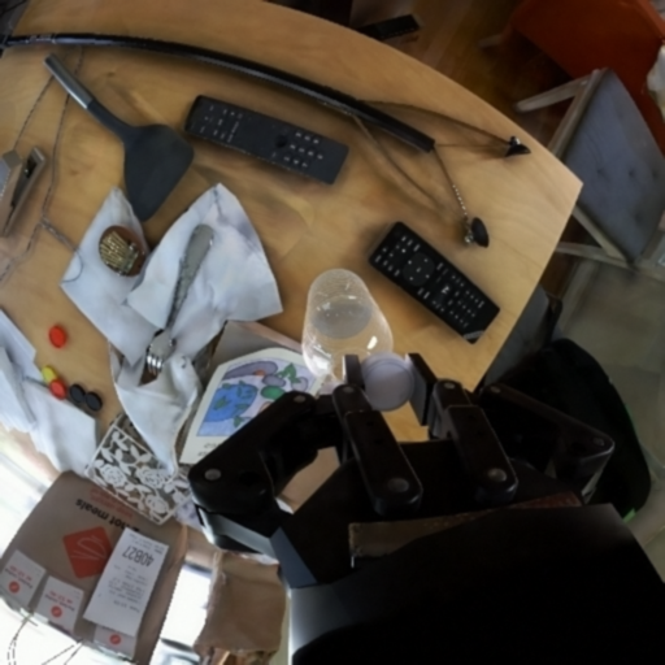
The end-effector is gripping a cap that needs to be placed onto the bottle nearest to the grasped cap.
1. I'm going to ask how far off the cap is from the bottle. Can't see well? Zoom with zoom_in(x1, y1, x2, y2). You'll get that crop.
zoom_in(270, 270, 450, 450)
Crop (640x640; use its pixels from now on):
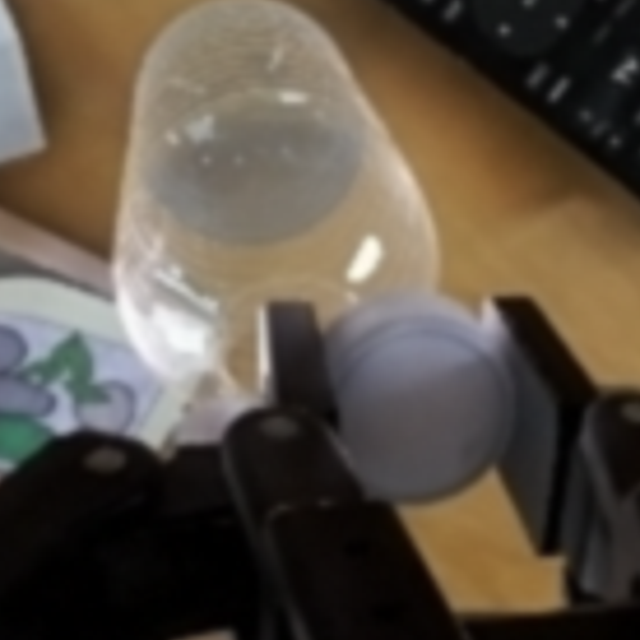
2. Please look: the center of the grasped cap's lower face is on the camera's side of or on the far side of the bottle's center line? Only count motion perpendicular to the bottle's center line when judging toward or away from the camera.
camera's side
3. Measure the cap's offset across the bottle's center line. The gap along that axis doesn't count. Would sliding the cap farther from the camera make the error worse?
No
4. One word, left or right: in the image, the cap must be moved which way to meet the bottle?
left
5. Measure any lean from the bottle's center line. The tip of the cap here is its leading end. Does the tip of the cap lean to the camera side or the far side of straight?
It leans to the far side, by 8°.
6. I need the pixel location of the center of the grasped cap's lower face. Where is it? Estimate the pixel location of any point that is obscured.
(402, 387)
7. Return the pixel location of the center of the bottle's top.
(292, 354)
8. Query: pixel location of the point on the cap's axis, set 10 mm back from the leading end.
(415, 412)
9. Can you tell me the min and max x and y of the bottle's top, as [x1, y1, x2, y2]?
[207, 276, 375, 428]
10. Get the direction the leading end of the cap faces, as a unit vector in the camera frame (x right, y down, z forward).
[-0.03, -0.20, 0.98]
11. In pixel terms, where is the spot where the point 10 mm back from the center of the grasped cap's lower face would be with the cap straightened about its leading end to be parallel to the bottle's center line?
(414, 422)
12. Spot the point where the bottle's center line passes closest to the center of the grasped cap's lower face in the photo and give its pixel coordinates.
(308, 439)
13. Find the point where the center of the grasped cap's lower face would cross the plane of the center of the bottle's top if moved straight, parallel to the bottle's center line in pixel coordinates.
(373, 308)
